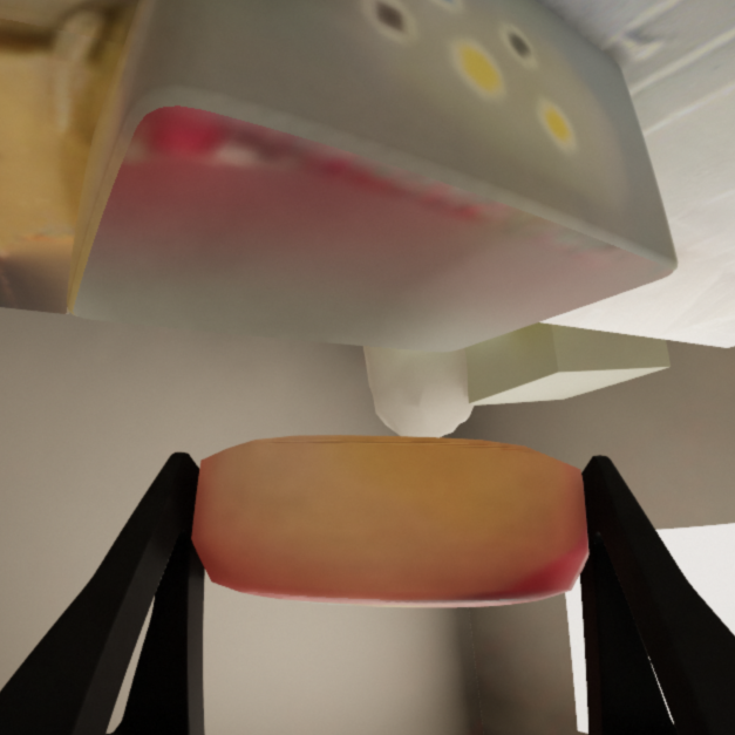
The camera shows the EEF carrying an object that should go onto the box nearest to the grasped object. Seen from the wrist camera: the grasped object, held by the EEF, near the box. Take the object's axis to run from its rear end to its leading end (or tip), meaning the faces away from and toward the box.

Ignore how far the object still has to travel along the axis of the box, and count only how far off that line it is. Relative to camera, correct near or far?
Near
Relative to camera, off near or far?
Far
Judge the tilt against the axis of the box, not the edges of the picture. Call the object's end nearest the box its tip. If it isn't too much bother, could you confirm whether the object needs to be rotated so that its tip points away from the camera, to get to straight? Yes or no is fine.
No
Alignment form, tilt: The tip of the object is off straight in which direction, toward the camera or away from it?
The tip is off straight by 14.2° away from the camera.
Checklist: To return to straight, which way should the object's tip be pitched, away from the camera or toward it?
The tip should be pitched 14.2° toward the camera.
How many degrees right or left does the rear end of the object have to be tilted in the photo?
6.9° right.
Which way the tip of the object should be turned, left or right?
It should be turned to the left.
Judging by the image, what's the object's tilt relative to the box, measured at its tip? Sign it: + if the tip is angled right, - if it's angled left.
6.9°
